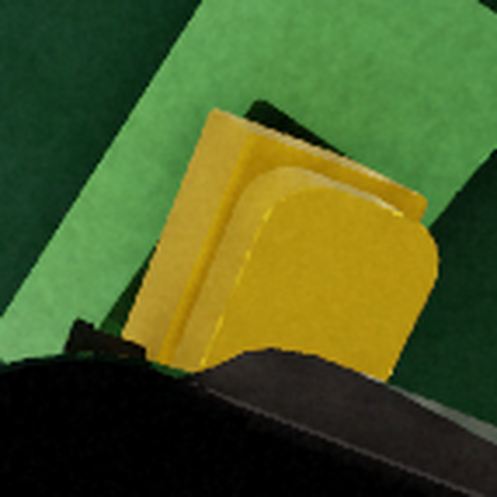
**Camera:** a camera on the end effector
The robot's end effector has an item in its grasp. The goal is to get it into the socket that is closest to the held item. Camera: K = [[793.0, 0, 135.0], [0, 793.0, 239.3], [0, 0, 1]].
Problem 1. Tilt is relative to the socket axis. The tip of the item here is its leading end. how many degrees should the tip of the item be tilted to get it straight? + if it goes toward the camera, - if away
+3.1°
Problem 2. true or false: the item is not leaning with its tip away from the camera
false
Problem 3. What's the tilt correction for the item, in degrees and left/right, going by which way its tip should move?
13.4° right
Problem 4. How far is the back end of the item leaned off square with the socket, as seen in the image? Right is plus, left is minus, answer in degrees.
13.4°
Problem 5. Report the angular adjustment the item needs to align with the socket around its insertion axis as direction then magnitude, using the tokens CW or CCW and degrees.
CW 12.1
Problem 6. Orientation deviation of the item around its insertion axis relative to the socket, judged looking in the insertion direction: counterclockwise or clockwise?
counterclockwise
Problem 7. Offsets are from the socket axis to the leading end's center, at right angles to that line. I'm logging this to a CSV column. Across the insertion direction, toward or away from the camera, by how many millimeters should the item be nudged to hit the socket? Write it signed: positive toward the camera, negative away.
-1.4
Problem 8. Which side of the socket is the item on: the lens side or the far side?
the lens side
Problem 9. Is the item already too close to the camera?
Yes
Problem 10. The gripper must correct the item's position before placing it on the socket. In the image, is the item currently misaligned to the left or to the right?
To the left
